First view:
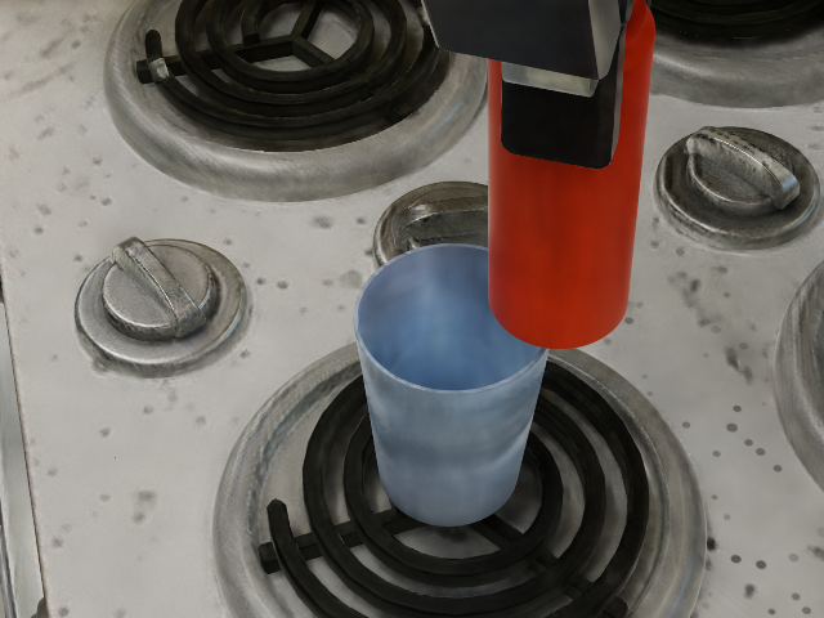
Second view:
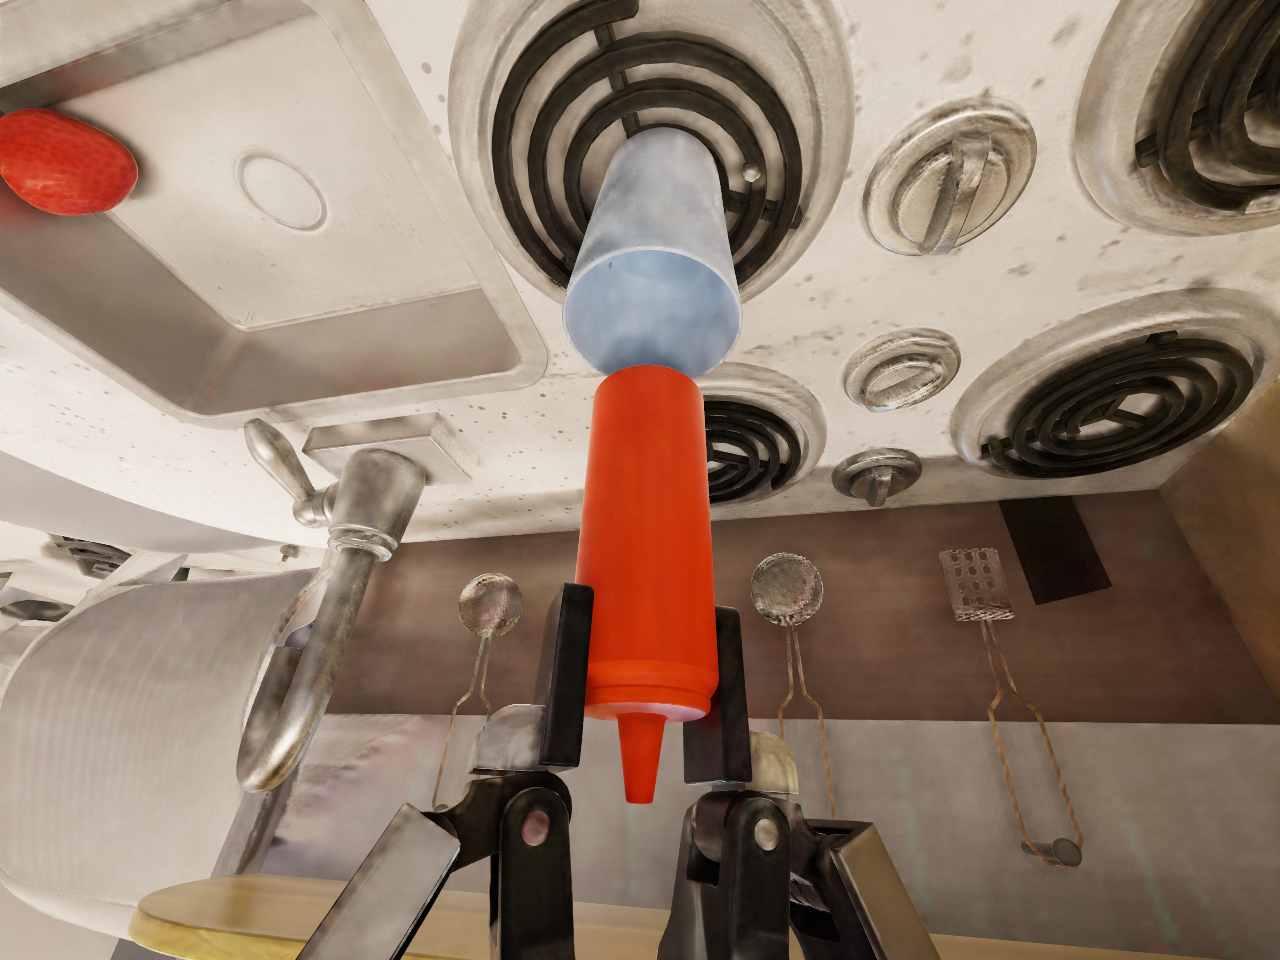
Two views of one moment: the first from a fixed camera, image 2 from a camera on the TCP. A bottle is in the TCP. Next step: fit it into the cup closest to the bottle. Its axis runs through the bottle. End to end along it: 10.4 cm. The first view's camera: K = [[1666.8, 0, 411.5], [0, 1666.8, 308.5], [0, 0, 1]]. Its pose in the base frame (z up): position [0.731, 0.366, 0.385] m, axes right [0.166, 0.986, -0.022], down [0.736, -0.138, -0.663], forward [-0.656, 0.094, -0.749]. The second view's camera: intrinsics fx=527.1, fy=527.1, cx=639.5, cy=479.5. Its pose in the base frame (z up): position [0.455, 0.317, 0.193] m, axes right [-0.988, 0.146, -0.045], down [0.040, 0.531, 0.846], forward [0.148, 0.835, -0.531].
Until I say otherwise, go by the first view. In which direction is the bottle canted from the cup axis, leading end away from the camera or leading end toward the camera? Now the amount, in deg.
Toward, 1°
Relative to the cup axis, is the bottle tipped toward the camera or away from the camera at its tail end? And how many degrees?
Away, 1°
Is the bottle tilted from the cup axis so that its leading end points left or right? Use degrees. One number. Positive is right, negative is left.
1
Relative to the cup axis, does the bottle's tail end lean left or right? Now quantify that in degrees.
Left, 1°
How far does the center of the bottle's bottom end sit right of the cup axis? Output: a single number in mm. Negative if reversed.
25
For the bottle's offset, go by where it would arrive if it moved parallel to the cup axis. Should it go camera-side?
Yes.
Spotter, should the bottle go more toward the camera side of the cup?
Yes
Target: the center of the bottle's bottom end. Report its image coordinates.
(557,300)
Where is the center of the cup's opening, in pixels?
(453,316)
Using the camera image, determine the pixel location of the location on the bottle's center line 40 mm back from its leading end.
(563,176)
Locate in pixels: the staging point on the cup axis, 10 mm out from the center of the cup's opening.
(453,288)
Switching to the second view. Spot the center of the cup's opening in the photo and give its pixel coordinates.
(651,326)
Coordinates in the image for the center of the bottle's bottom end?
(648,401)
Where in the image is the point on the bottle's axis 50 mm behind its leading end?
(645,552)
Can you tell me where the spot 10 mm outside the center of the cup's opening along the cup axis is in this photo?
(650,353)
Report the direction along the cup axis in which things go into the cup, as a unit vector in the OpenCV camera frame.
[0.04, -0.85, 0.53]
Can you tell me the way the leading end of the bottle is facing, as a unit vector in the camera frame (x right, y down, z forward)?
[0.03, -0.84, 0.54]
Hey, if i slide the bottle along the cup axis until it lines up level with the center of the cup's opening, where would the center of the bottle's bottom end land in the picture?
(649,388)
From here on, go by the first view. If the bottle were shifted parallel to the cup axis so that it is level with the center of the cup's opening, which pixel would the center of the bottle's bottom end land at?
(556,314)
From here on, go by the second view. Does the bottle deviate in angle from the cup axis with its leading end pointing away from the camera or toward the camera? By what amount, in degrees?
Away, 1°
